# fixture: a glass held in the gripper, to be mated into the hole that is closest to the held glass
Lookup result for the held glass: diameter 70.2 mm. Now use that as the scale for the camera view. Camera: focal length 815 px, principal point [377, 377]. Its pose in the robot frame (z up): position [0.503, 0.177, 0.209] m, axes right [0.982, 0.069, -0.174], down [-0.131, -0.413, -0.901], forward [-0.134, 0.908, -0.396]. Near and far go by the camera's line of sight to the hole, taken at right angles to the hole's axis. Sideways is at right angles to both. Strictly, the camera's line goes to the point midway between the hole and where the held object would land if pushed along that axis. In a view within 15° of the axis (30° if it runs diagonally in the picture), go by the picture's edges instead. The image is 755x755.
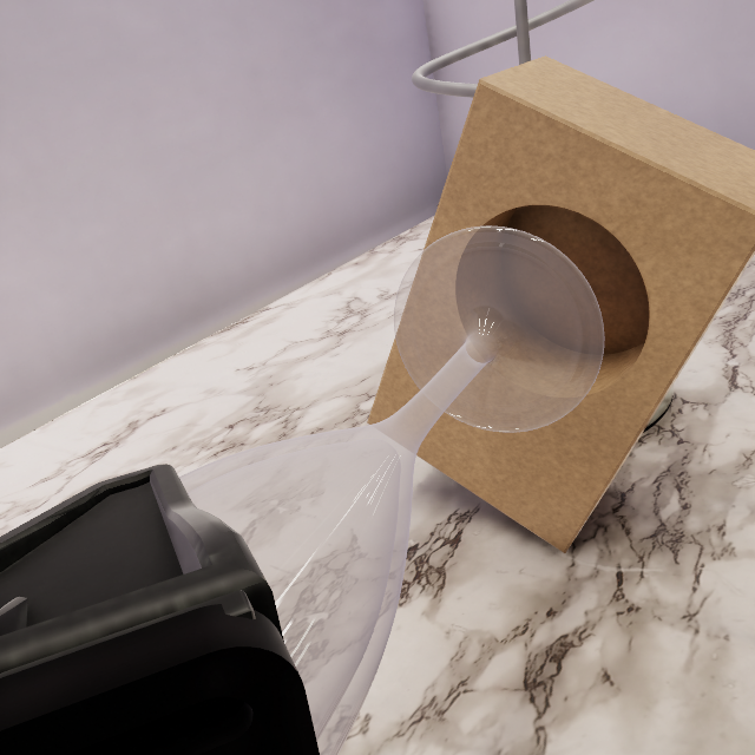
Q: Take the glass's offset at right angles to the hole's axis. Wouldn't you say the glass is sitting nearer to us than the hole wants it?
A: No

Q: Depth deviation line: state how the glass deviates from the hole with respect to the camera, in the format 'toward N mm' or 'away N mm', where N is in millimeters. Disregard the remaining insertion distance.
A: away 1.4 mm

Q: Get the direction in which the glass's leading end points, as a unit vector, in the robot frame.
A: [0.36, 0.93, -0.06]

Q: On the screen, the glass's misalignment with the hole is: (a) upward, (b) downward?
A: (a) upward

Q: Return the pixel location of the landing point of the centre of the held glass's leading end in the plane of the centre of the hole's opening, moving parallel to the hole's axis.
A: [534, 298]

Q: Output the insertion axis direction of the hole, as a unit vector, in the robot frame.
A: [0.49, 0.87, 0.00]

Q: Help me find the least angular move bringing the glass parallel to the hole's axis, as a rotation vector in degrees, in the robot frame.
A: [3, -2, -9]

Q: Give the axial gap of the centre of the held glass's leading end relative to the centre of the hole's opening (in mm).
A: 31.1 mm

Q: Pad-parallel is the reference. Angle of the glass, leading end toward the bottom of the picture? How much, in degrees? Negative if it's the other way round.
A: -1

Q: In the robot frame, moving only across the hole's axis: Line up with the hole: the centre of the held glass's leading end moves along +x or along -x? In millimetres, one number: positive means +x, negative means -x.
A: 3.6

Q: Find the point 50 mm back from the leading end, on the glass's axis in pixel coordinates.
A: [439, 392]

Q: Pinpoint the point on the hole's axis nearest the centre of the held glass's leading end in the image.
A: [508, 340]

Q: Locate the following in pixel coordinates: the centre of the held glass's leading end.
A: [495, 331]

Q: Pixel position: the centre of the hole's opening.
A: [546, 305]

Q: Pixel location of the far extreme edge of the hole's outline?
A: [484, 359]

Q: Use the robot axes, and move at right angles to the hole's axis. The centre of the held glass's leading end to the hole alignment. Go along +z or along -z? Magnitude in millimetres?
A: -z, 2.7 mm

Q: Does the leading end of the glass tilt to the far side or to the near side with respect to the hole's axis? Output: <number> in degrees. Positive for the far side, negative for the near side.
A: 9

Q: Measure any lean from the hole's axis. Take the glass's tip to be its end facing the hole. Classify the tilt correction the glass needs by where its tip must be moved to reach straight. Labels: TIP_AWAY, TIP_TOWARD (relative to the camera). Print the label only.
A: TIP_TOWARD
